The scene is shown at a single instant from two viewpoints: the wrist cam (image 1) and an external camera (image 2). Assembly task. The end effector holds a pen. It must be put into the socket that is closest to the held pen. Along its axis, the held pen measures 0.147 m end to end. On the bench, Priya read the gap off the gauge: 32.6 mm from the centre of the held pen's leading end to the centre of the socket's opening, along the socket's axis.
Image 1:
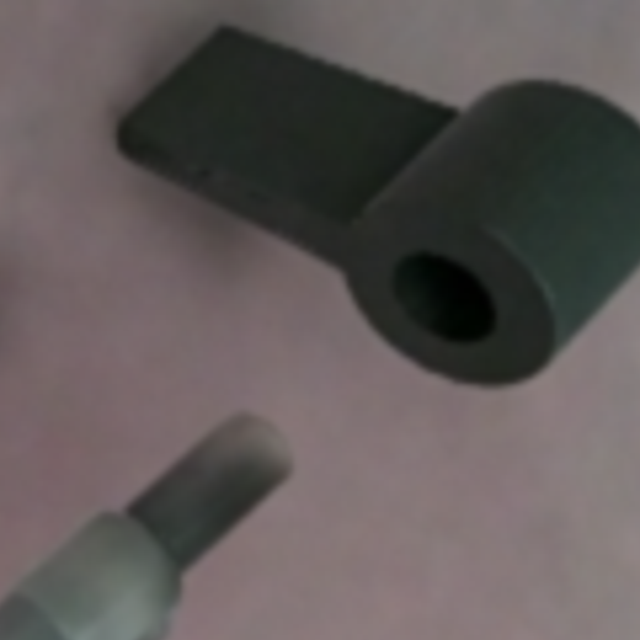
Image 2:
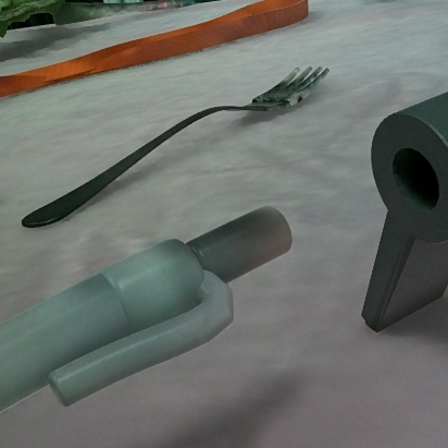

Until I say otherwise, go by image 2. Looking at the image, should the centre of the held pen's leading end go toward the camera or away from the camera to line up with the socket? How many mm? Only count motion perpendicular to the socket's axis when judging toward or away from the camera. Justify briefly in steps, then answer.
Image 2: leading end at x=280, y=226, socket at x=415, y=179
Image 1: leading end at x=264, y=438, socket at x=442, y=298
Let g be the gap along the axis, d the offset away from image 2's camera, and s the offset downward in image 2
s ≈ -2.8 mm
In image 2 it looks 28.8 mm out along the axis: 0.8 g + 0.6 d + 0.01 s = 28.8
In image 1 it looks -3.7 mm across the axis (right is positive): -0.97 d - 0.23 s = -3.7
Solving: g = 32.7 mm, d = 4.5 mm
So: 4.5 mm toward

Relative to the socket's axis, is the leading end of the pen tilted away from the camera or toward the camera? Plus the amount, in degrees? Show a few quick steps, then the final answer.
Leading end at x=280, y=226
50 mm back along its center line: x=57, y=345
If it were straight, that would be at x=50, y=329
The difference has a component of 1.4 px away from the camera
At about 1.38 px/mm, that's 1.4 / 1.38 = 1.0 mm
Its back end leans asin(1.0 / 50) = 1° that way, so its leading end points toward the camera
So: 1 degree toward

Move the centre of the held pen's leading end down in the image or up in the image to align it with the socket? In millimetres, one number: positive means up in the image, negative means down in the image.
-2.8
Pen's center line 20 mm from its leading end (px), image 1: x=149, y=548
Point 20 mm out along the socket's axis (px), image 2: x=344, y=212
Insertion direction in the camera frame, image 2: [0.77, -0.38, 0.52]
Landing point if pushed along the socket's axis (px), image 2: x=399, y=173
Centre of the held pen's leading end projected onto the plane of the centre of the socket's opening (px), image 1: x=432, y=266

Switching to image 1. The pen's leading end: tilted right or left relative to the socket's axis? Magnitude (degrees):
2 degrees right

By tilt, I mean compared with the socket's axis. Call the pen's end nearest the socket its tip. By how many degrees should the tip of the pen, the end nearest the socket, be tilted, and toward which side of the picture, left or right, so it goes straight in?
2° to the left

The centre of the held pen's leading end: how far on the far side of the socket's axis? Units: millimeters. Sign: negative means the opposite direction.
-3.7
